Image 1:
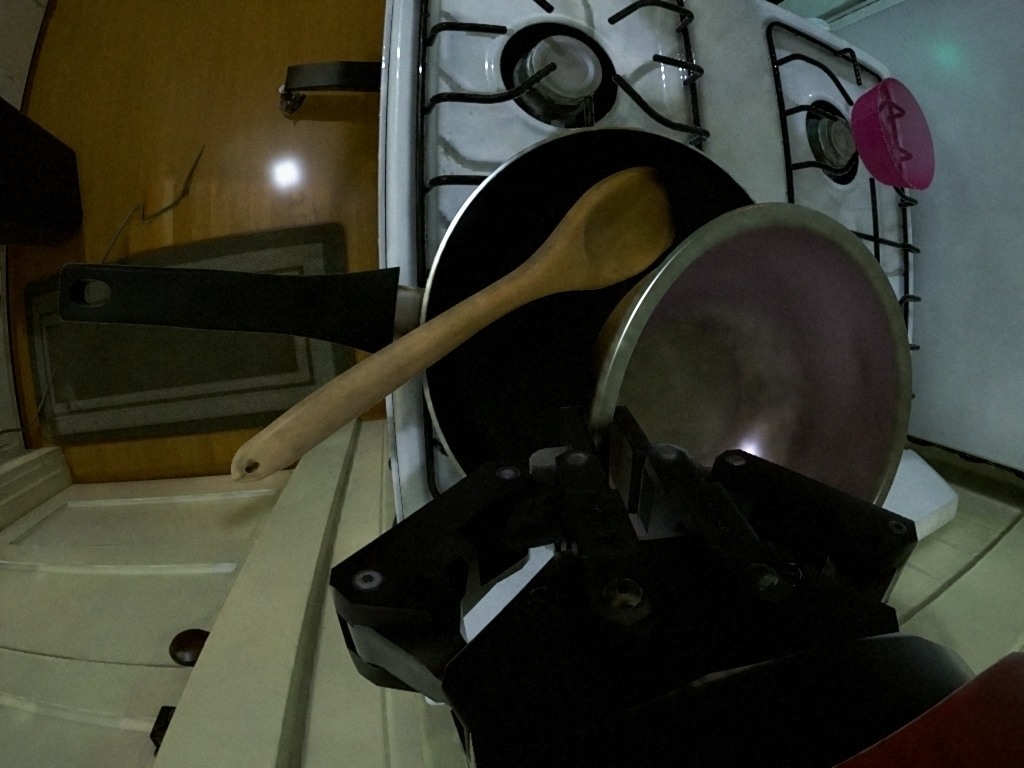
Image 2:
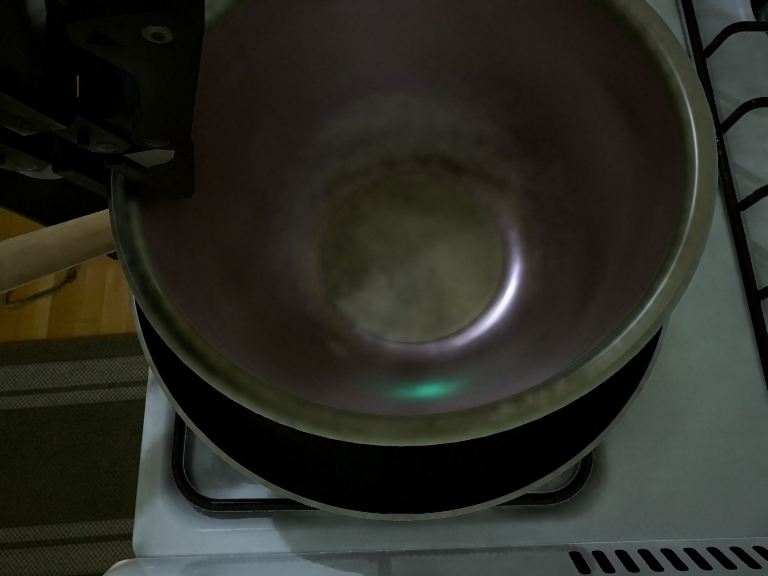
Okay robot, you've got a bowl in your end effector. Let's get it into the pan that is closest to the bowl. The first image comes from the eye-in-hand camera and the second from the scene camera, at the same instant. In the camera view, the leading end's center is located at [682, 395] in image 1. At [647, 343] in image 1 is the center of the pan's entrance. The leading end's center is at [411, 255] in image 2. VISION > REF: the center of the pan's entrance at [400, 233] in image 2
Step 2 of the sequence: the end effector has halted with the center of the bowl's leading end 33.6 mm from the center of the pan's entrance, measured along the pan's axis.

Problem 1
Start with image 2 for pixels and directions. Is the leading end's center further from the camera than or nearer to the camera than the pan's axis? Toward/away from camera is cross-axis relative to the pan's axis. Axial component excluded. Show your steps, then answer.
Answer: Image 2: leading end at [411, 255], pan at [400, 233]
Image 1: leading end at [682, 395], pan at [647, 343]
Let g be the gap along the axis, d the offset away from image 2's camera, and s the offset to the right in image 2
s ≈ 5.3 mm
In image 2 it looks -9.4 mm out along the axis: 0.41 g + 0.91 d - 0.02 s = -9.4
In image 1 it looks 23.9 mm out along the axis: 0.51 g - 0.09 d + 0.85 s = 23.9
Solving: g = 33.6 mm, d = -25.3 mm
Answer: Nearer

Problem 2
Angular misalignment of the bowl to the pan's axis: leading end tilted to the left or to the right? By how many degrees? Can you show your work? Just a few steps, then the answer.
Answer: Leading end at [411, 255]
50 mm back along its center line: [407, 200]
If it were straight, that would be at [414, 201]
The difference has a component of 7.4 px to the left
At about 2.84 px/mm, that's 7.4 / 2.84 = 2.6 mm
Its back end leans asin(2.6 / 50) = 3° that way, so its leading end points to the right
Answer: 3° right

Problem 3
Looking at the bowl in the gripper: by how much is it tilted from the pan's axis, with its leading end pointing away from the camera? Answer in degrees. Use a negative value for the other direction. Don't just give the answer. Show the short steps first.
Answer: If it were straight, the bowl would be seen about 22° from end-on
It's seen about 23° from end-on
Its back end leans 23 - 22 = 1° further from the camera, so its leading end points nearer to the camera
Answer: -1
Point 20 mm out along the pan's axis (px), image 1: [665, 346]
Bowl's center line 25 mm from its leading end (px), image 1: [707, 403]
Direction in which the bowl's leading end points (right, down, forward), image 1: [-0.20, -0.15, 0.97]
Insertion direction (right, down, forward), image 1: [-0.25, -0.16, 0.96]
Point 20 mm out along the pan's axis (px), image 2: [400, 215]
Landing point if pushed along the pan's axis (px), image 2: [409, 282]
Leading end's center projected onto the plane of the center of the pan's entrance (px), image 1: [651, 385]

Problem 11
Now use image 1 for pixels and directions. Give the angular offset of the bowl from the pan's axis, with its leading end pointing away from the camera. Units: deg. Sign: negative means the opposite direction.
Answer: 3
